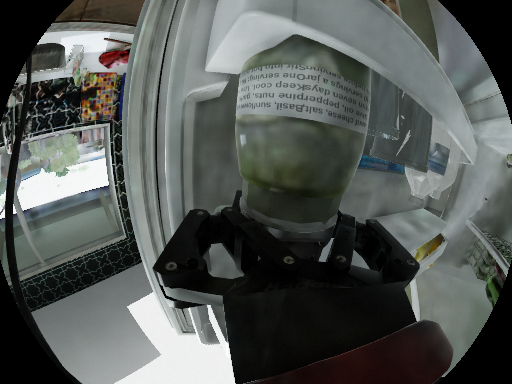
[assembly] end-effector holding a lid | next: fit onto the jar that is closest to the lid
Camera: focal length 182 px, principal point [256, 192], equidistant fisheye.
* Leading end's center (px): [289, 203]
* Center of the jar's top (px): [290, 199]
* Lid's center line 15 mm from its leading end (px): [286, 221]
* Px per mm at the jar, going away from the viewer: 0.5
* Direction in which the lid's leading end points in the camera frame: [0.10, -0.92, -0.37]
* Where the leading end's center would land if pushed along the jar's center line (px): [291, 196]
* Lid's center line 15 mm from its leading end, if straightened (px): [286, 221]
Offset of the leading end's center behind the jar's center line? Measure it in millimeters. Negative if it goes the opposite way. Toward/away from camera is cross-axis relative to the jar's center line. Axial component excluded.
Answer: 6.3
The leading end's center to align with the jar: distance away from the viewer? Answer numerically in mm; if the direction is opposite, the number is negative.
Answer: -6.3
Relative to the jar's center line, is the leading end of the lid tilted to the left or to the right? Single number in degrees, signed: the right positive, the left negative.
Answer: 0.3
